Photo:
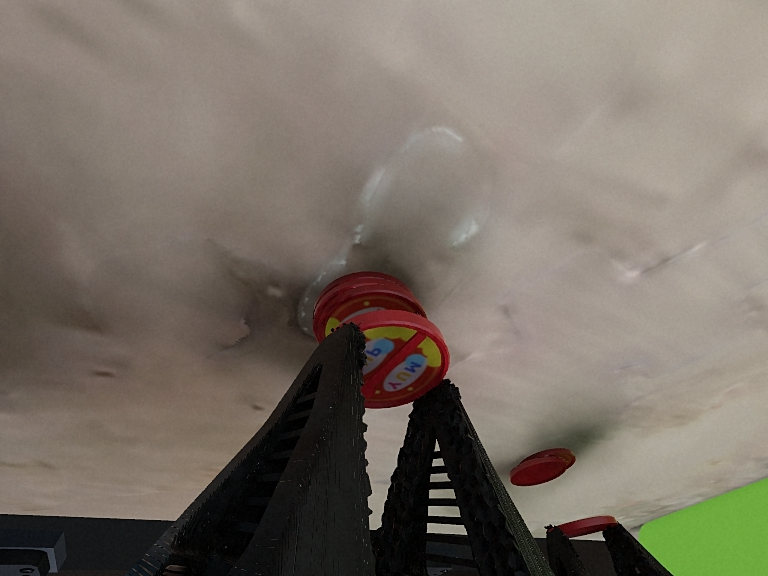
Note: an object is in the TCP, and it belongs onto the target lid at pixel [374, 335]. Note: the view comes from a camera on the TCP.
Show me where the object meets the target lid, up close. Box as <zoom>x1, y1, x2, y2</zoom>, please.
<zoom>250, 230, 470, 450</zoom>
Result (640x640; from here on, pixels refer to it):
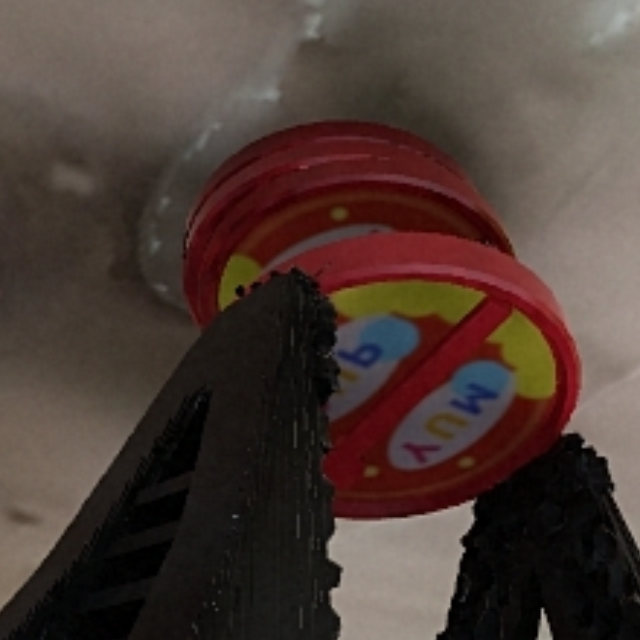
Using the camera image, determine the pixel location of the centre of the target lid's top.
[361, 305]
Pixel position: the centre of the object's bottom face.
[389, 373]
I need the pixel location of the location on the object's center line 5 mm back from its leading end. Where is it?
[392, 402]
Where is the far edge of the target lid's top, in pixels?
[373, 408]
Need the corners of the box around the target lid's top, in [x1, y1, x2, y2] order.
[197, 176, 518, 409]
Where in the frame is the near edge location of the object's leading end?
[375, 233]
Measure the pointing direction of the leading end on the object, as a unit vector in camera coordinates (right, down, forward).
[-0.10, -0.58, 0.81]
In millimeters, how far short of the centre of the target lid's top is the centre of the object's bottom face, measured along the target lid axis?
17 mm
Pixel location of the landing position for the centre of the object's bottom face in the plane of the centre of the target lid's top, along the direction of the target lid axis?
[378, 285]
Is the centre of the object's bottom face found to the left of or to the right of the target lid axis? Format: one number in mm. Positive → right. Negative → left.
3
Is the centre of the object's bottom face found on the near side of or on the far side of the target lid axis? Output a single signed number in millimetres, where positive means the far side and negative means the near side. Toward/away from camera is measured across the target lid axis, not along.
-4
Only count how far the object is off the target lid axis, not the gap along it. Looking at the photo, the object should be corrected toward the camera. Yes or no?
No
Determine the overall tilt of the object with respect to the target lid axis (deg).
1°
